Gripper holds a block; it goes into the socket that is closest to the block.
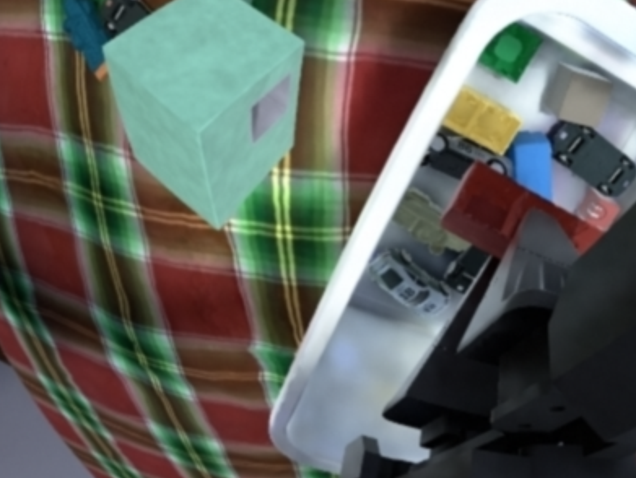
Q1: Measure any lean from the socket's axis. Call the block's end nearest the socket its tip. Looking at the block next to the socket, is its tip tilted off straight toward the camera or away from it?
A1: Its tip is tilted off toward the camera.
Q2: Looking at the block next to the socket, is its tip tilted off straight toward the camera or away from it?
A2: Its tip is tilted off toward the camera.
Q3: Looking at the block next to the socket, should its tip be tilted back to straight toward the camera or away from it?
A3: Its tip should be tilted back away from the camera.
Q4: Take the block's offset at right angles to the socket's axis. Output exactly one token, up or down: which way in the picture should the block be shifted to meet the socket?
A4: down
